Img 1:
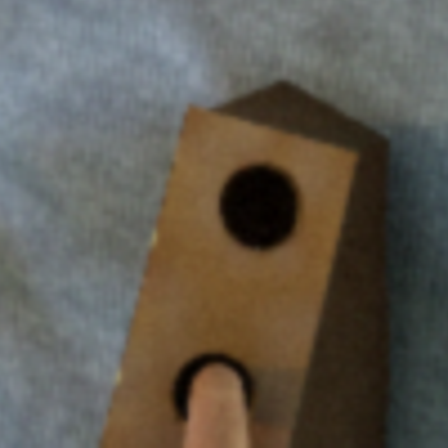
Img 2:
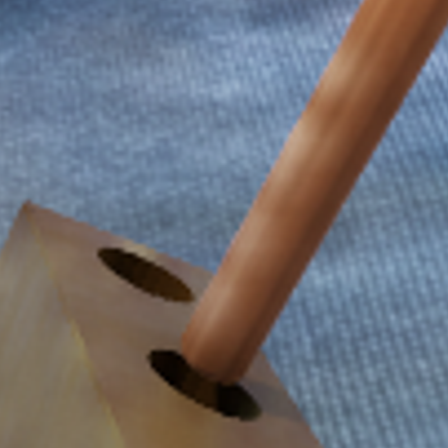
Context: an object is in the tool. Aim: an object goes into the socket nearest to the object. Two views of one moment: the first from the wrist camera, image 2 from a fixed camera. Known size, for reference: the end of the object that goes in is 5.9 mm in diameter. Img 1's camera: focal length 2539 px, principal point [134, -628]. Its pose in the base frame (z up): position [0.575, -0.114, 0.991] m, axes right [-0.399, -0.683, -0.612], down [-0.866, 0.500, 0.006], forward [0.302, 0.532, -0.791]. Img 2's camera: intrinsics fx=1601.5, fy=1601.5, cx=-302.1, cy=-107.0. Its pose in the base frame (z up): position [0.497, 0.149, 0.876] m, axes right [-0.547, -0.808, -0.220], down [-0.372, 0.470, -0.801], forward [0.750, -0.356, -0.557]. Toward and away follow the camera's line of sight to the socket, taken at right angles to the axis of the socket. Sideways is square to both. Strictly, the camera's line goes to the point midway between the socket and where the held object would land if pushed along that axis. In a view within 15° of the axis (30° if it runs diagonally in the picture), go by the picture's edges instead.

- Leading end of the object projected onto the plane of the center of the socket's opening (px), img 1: [217, 389]
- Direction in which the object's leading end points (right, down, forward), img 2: [-0.36, 0.89, 0.28]
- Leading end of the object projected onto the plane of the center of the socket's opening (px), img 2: [201, 378]
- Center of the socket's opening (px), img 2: [203, 383]
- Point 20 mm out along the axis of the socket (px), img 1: [215, 410]
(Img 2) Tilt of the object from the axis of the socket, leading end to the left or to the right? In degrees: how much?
3° left
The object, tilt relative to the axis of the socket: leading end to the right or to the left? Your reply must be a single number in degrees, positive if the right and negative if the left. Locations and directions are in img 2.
-3
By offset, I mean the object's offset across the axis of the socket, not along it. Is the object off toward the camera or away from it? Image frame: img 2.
away
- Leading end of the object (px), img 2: [205, 369]
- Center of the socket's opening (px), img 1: [214, 398]
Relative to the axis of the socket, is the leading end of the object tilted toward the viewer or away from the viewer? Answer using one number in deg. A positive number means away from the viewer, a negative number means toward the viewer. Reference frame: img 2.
+4
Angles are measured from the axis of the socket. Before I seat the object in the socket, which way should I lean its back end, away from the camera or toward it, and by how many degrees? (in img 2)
Away from the camera, by 4 degrees.
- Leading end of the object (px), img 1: [217, 389]
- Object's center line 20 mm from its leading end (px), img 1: [217, 419]
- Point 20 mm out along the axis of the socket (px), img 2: [308, 168]
